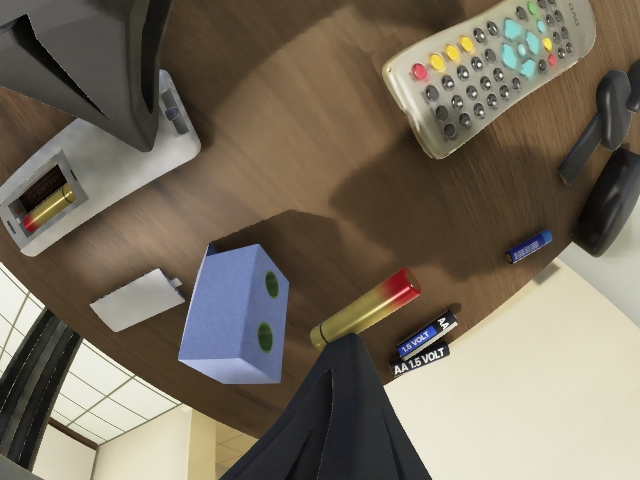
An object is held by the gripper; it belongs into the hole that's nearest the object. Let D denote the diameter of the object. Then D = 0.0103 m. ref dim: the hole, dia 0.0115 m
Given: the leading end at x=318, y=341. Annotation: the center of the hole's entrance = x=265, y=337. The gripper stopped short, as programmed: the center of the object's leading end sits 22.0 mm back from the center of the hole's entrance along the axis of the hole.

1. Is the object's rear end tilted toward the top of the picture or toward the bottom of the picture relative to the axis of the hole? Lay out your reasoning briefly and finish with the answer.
Leading end at x=318, y=341
30 mm back along its center line: x=378, y=303
If it were straight, that would be at x=396, y=329
The difference has a component of 28.2 px toward the top of the picture
At about 2.85 px/mm, that's 28.2 / 2.85 = 9.9 mm
Its rear end leans asin(9.9 / 30) = 19° that way, so its leading end points toward the bottom of the picture
Final answer: up
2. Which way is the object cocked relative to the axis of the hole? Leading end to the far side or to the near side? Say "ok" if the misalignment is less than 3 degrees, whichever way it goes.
far side
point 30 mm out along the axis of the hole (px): x=336, y=328
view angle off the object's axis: 52 degrees
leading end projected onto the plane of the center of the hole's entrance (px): x=267, y=346
